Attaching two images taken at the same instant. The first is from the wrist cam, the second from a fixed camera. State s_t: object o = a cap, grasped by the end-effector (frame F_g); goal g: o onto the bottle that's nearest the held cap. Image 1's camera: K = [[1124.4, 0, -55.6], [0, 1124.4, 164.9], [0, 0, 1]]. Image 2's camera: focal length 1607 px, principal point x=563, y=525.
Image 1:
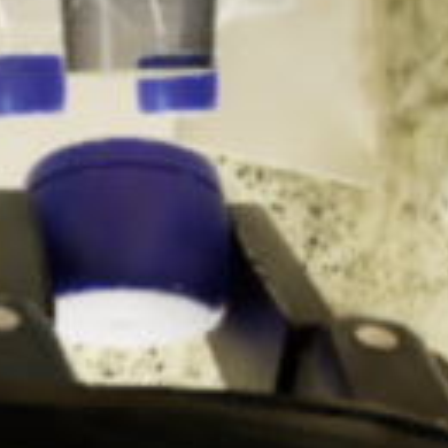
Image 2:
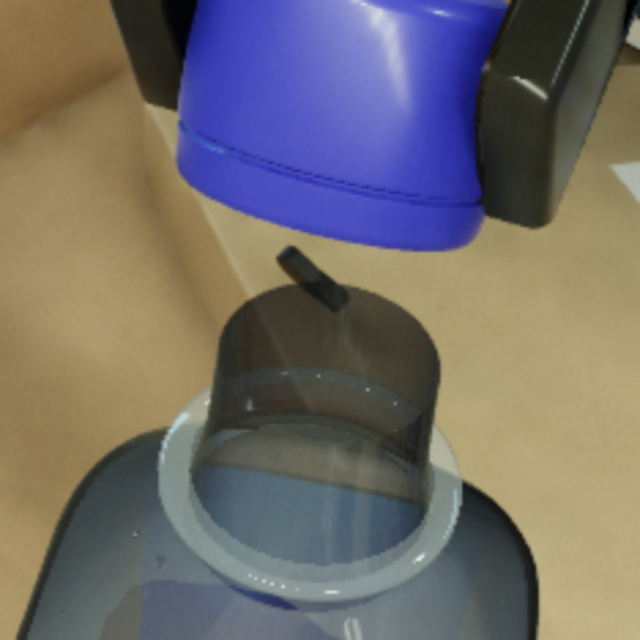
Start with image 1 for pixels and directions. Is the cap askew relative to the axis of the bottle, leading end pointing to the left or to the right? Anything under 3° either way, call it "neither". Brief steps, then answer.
Leading end at x=121, y=180
20 mm back along its center line: x=123, y=307
If it were straight, that would be at x=123, y=313
The difference has a component of 0.2 px to the right
At about 6.93 px/mm, that's 0.2 / 6.93 = 0.0 mm
Its rear end leans asin(0.0 / 20) = 0° that way
Final answer: neither

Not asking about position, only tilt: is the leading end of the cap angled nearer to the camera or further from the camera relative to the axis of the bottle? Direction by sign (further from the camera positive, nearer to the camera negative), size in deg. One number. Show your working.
If it were straight, the cap would be seen about 92° from end-on
It's seen about 64° from end-on
Its rear end leans 92 - 64 = 28° nearer to the camera, so its leading end points further from the camera
Final answer: 28

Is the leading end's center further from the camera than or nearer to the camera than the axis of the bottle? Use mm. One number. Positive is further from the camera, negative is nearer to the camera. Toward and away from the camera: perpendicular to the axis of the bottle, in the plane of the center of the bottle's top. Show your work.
Image 1: leading end at x=121, y=180, bottle at x=138, y=74
Image 2: leading end at x=328, y=204, bottle at x=331, y=358
Let g be the gap along the axis, d the offset away from image 1's camera, and s the offset to the right in image 1
s ≈ -3.0 mm
In image 1 it looks 15.8 mm out along the axis: 1.0 g + 0.05 d = 15.8
In image 2 it looks 14.4 mm out along the axis: 0.71 g - 0.7 d - 0.08 s = 14.4
Solving: g = 16.0 mm, d = -4.0 mm
Final answer: -4.0

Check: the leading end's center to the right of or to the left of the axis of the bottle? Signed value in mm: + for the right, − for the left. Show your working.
Leading end at x=121, y=180, bottle at x=138, y=74
Gap along the axis ≈ 16.0 mm
Pushed straight on, it lands at x=118, y=74
Its miss has a component of 19.9 px to the left
Scale that way ≈ 6.71 px/mm
Offset = 19.9 / 6.71 = 3.0 mm
Final answer: -3.0
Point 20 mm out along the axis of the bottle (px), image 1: x=141, y=205
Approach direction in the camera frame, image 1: [-0.02, -1.00, -0.02]
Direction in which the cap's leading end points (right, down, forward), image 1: [0.05, -0.89, 0.44]
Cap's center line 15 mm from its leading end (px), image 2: x=361, y=46
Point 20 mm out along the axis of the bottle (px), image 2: x=355, y=205
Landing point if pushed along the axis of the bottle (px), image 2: x=311, y=325

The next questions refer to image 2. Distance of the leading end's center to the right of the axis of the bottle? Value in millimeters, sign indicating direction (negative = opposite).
-2.5

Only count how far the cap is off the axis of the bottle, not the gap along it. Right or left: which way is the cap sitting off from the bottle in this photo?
left

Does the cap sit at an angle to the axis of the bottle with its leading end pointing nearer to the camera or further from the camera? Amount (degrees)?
Nearer, 28°

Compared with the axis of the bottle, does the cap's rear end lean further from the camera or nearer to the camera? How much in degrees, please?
Further, 28°
